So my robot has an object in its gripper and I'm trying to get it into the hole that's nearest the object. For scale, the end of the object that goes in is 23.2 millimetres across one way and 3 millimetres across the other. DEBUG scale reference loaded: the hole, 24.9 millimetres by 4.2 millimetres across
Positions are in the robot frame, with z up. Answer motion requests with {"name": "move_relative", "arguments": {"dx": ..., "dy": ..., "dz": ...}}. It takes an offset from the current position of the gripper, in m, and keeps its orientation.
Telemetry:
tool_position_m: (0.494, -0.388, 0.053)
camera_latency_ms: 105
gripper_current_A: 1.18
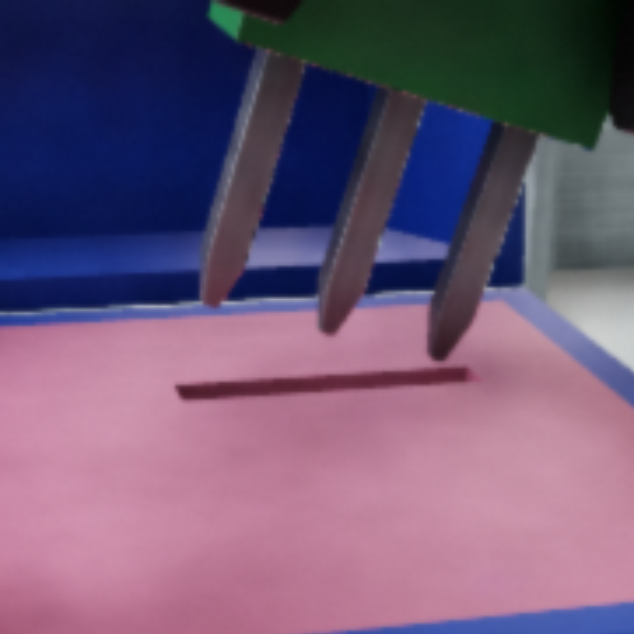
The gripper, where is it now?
(0.494, -0.388, 0.053)
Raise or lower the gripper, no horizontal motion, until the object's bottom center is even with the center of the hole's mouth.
{"name": "move_relative", "arguments": {"dx": 0.000, "dy": 0.000, "dz": -0.003}}
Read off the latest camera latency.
105 ms
